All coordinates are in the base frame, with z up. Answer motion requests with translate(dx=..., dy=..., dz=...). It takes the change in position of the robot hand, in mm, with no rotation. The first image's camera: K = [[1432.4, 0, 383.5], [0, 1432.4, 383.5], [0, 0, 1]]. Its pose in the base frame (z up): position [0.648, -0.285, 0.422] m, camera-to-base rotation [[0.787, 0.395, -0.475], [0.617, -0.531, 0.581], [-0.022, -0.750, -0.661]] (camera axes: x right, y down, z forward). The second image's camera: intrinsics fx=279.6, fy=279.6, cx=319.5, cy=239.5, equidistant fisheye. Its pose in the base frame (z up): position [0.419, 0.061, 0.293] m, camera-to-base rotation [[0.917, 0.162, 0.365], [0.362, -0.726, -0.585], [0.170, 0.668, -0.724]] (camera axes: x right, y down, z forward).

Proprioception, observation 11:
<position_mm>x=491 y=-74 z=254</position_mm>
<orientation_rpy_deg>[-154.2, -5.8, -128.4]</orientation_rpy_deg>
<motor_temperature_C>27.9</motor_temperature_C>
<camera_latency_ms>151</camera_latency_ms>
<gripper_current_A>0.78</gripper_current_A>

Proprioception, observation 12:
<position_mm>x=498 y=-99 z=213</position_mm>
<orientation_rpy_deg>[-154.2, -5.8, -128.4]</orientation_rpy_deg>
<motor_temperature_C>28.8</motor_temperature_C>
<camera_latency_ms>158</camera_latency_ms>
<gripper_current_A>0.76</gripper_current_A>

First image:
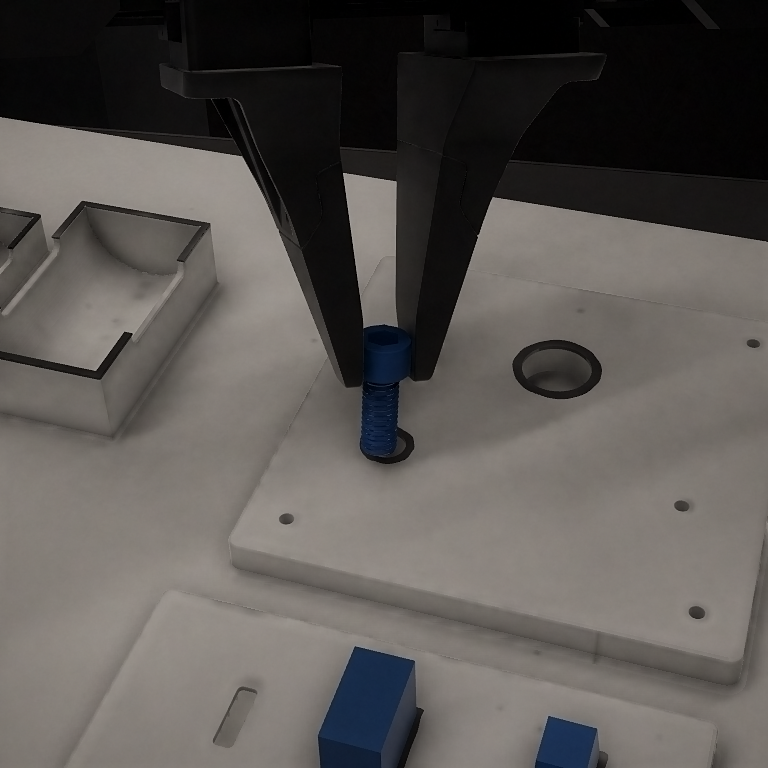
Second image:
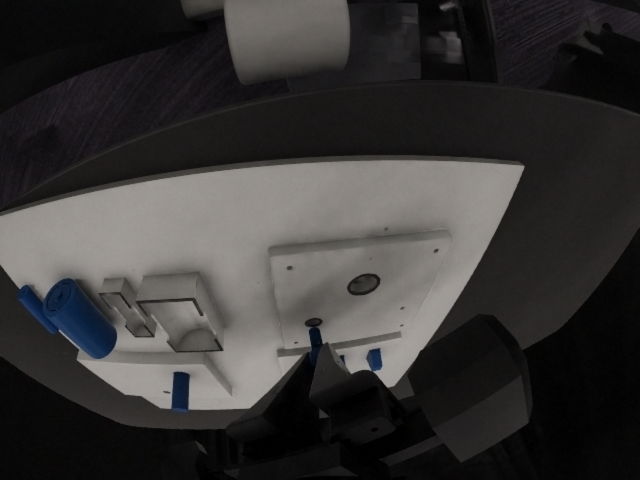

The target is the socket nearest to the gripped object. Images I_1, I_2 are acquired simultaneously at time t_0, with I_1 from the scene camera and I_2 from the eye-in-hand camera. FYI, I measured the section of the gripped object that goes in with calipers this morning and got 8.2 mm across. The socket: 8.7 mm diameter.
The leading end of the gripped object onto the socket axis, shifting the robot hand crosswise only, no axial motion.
translate(dx=-2, dy=5, dz=0)
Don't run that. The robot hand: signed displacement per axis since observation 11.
x=7 y=-25 z=-41
